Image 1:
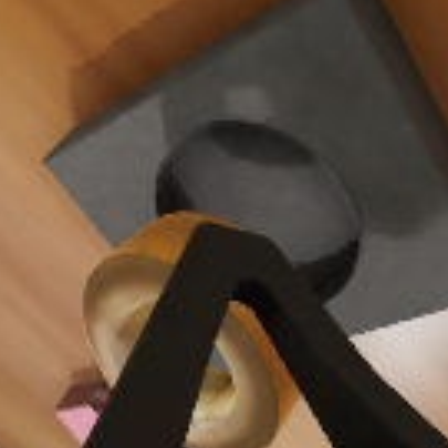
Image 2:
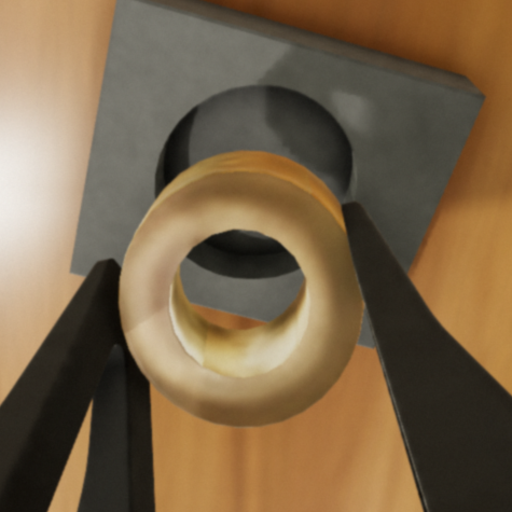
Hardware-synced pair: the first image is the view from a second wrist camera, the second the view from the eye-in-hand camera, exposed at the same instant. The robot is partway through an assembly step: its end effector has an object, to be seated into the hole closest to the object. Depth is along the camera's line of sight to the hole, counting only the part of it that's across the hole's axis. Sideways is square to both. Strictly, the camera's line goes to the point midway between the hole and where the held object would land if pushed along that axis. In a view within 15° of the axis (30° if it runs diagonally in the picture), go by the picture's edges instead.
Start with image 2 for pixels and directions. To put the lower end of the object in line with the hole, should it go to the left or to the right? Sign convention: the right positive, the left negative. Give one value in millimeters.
0.6

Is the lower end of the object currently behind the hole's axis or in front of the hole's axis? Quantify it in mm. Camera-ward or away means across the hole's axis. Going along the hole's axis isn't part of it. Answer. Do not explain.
behind, 2.7 mm

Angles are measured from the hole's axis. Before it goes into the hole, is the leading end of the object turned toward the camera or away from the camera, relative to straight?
away

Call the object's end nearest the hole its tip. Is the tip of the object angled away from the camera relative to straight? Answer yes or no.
yes

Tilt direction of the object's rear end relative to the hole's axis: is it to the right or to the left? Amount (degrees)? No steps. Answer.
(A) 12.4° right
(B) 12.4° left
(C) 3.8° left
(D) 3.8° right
C

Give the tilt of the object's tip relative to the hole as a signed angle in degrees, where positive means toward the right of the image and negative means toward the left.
+3.8°
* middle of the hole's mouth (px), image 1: (254, 226)
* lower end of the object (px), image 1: (218, 319)
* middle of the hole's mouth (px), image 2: (254, 189)
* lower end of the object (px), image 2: (241, 267)
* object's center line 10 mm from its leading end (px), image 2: (234, 288)
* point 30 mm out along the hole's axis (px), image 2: (245, 257)
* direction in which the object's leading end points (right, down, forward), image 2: [0.08, -0.20, 0.98]
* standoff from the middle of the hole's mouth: 29.4 mm
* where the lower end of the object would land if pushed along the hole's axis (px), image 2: (250, 198)
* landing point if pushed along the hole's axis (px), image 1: (259, 235)

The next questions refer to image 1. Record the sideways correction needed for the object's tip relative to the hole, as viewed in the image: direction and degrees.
Left, 12.0°

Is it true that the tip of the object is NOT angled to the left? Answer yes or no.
yes

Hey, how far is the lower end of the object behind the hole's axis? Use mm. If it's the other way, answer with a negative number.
1.6

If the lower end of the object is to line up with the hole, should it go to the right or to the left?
left

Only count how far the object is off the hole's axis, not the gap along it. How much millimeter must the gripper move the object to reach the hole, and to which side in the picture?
2.2 mm to the left
